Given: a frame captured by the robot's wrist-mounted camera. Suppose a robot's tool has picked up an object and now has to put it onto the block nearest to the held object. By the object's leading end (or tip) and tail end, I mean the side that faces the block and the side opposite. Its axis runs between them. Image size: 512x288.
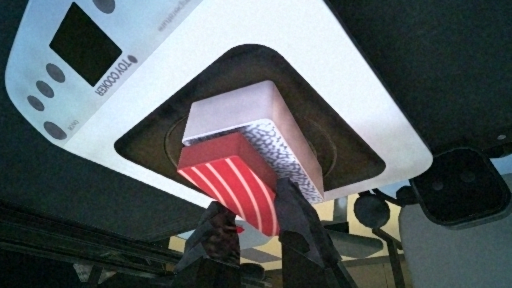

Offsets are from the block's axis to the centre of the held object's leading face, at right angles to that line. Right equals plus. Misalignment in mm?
-2.4 mm
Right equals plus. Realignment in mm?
2.4 mm
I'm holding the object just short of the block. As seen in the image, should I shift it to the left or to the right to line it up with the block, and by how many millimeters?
To the right, 2.4 mm
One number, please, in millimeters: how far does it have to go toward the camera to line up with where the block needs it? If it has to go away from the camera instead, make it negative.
+2.4 mm
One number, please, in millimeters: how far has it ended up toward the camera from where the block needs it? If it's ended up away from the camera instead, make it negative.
-2.4 mm
